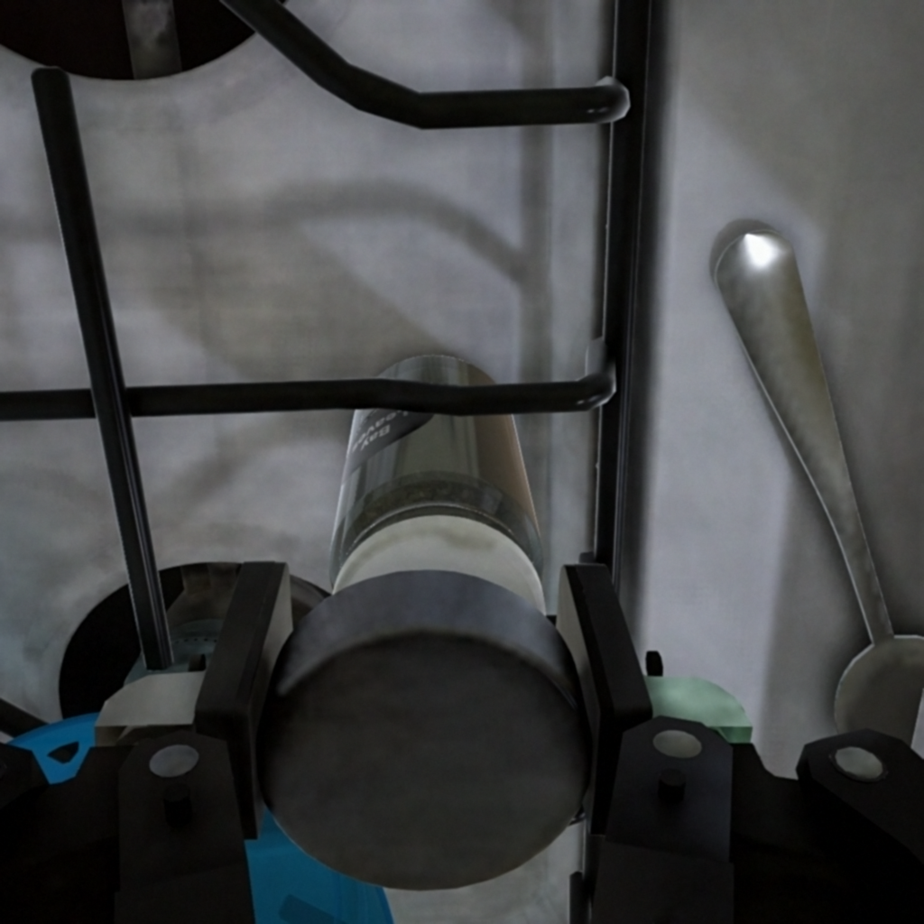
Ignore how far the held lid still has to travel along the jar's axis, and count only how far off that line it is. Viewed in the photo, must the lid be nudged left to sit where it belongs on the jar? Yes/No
No

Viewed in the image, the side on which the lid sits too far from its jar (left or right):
Left

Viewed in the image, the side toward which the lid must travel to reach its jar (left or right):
Right

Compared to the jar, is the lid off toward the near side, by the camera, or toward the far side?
Toward the near side, 12.2 mm.

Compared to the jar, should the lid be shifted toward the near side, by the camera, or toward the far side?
Toward the far side, 12.2 mm.

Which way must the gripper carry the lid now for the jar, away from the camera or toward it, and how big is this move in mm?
Away from the camera, 12.2 mm.
